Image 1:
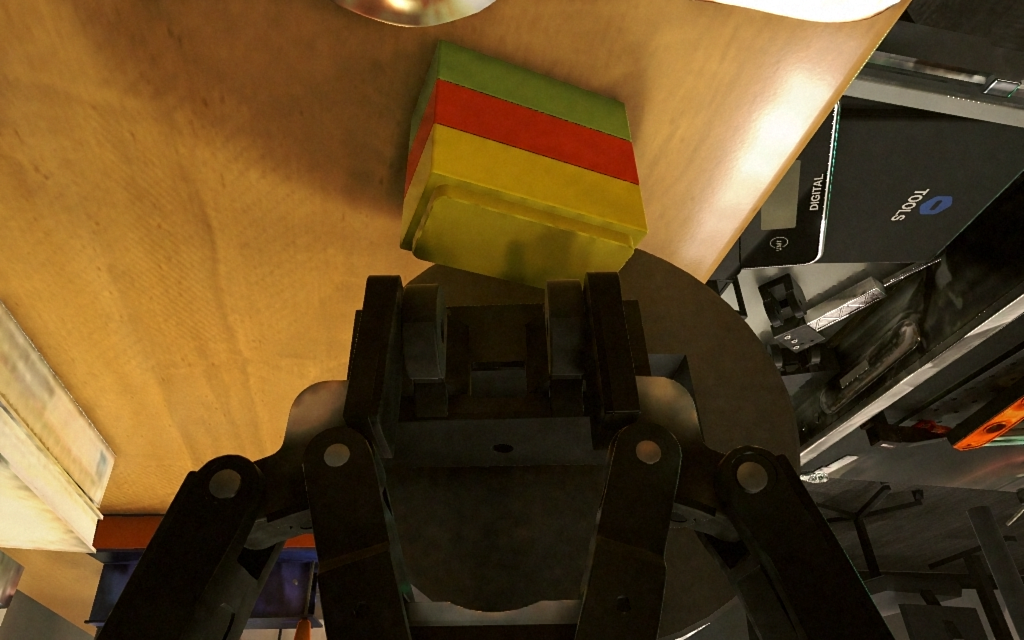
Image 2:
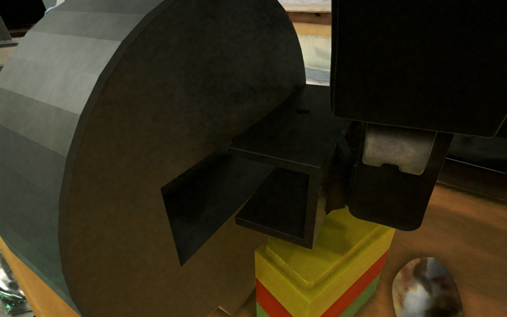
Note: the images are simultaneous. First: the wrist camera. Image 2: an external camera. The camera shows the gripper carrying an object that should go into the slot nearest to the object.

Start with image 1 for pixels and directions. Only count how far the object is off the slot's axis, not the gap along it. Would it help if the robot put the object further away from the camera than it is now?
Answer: Yes

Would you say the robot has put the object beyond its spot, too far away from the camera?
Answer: No

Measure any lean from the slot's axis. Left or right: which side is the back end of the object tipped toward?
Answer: Left

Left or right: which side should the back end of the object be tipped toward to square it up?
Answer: Right

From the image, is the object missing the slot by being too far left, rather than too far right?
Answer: Yes

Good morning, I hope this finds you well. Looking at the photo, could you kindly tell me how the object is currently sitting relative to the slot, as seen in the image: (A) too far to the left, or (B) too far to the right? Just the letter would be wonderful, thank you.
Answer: A
